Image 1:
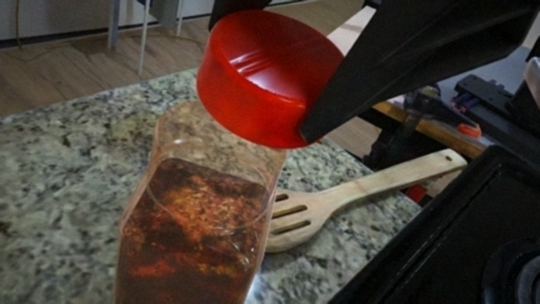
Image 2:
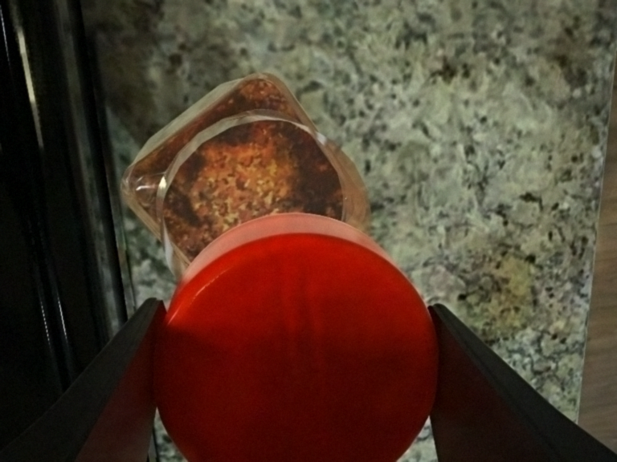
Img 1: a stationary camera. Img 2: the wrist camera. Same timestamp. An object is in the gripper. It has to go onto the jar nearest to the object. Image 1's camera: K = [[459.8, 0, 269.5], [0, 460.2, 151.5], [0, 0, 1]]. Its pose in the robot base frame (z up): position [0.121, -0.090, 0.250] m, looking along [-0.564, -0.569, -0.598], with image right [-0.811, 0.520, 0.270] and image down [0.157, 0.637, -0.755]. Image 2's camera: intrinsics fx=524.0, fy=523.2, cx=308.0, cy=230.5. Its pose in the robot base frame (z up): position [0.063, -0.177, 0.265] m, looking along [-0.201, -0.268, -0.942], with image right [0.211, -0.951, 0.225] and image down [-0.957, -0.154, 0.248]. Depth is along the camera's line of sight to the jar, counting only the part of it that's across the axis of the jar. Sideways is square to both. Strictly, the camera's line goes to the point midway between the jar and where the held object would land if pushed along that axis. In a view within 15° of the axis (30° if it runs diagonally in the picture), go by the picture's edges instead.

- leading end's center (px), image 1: (266, 96)
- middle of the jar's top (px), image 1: (223, 137)
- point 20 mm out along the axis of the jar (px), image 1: (235, 93)
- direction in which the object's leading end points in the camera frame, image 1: [-0.31, 0.65, 0.69]
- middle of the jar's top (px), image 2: (271, 229)
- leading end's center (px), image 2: (292, 334)
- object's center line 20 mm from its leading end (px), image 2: (299, 374)
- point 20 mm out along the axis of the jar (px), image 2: (286, 253)
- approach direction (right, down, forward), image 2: [-0.23, -0.25, 0.94]
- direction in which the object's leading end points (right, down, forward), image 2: [-0.10, -0.19, 0.98]
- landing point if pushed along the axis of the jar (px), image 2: (284, 315)
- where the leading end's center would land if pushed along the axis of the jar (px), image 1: (259, 118)

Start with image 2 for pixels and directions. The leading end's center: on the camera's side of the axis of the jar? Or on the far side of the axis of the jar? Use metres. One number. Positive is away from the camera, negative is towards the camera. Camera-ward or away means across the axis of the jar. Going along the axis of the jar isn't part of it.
0.022

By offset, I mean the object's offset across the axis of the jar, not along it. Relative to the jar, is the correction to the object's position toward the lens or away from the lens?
Toward the lens

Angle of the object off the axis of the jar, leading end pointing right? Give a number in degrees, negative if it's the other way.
5

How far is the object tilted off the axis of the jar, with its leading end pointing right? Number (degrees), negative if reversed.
5

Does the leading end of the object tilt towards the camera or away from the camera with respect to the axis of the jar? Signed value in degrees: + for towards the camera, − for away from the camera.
-7

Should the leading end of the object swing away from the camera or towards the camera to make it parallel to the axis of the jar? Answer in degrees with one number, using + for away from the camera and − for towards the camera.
-7

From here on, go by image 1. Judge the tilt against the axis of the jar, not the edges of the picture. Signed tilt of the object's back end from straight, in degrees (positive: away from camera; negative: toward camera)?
-7°

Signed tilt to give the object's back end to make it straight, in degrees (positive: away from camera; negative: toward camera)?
+7°
